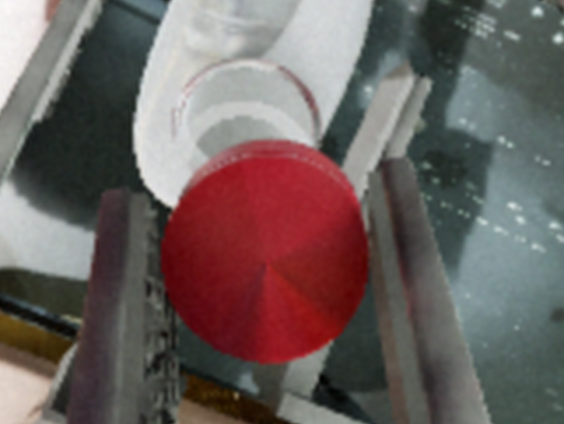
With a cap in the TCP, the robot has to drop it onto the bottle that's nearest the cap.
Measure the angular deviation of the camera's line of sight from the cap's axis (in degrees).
12

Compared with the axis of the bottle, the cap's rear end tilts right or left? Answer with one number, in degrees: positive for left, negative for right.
2

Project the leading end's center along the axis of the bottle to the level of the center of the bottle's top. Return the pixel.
x=271, y=167

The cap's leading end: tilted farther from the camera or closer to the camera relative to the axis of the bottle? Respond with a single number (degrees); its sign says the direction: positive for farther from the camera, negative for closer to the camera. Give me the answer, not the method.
16

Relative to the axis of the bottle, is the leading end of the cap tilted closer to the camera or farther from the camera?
farther

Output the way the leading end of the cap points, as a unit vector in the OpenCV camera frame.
[-0.06, -0.11, 0.99]

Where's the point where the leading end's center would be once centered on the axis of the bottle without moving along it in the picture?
x=238, y=233

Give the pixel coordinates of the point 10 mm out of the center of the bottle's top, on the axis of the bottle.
x=242, y=190

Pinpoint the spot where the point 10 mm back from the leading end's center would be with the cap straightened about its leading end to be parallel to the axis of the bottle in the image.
x=269, y=267

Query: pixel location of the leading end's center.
x=269, y=234

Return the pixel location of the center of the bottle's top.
x=244, y=166

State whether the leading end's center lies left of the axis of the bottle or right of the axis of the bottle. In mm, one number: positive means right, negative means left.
4.8

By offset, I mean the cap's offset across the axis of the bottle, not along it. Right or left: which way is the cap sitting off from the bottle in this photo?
right
